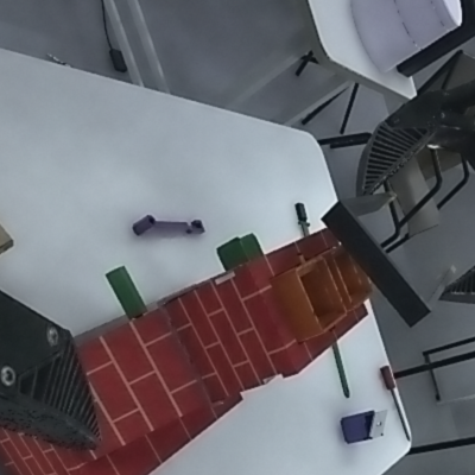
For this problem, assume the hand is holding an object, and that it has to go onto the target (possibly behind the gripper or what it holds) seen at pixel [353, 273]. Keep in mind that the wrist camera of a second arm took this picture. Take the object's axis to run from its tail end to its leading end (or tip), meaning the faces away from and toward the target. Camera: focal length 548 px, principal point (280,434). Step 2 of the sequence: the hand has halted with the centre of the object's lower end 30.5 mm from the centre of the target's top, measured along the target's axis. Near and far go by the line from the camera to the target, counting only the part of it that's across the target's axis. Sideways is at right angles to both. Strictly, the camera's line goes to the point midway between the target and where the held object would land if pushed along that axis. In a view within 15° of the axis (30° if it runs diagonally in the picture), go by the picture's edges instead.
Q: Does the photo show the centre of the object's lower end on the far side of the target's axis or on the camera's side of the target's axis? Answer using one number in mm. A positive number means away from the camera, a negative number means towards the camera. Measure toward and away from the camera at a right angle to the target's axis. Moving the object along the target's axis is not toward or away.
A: -0.5
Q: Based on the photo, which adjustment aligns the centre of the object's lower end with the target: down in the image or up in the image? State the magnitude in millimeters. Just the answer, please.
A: 0.4 mm down
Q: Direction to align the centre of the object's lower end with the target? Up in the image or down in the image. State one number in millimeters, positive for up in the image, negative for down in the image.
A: -0.4
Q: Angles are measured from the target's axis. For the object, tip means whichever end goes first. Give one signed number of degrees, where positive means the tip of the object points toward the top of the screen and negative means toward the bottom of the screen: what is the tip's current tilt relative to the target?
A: -19
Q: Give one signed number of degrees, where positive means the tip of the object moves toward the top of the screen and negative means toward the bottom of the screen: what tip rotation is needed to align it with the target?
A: 19
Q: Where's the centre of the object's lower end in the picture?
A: (392,255)
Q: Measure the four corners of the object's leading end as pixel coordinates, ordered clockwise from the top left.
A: (320,219), (380,204), (442,280), (410,328)
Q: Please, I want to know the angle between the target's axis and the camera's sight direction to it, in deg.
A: 65
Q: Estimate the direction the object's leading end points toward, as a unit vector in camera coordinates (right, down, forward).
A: [-0.67, 0.52, 0.53]
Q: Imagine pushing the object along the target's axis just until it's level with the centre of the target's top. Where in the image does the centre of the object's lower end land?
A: (353,272)
